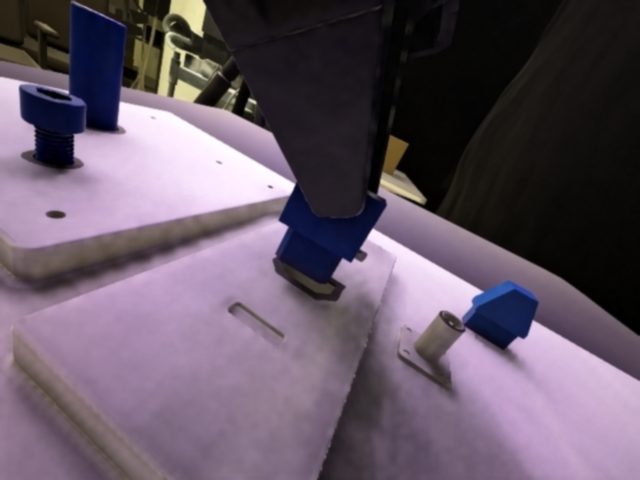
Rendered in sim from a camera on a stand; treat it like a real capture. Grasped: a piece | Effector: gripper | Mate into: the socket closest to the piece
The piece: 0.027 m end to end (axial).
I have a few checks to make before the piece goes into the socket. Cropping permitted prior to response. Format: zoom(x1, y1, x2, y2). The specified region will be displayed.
zoom(180, 190, 350, 360)
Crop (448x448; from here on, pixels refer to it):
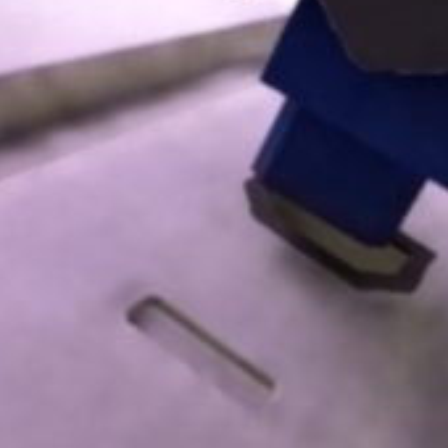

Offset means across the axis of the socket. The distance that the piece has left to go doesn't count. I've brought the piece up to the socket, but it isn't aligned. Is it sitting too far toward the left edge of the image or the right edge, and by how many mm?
The left edge, 3 mm

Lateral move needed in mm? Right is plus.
3 mm

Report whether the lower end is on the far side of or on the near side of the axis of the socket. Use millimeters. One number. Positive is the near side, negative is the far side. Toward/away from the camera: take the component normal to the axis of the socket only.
6

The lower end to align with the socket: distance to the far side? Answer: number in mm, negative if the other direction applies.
6
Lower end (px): (323, 201)
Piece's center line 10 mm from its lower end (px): (366, 123)
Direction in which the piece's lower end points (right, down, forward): [-0.46, 0.83, 0.33]

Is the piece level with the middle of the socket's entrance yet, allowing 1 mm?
No
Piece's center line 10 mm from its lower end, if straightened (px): (360, 124)
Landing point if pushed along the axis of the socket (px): (302, 244)
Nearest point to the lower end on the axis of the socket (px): (356, 186)
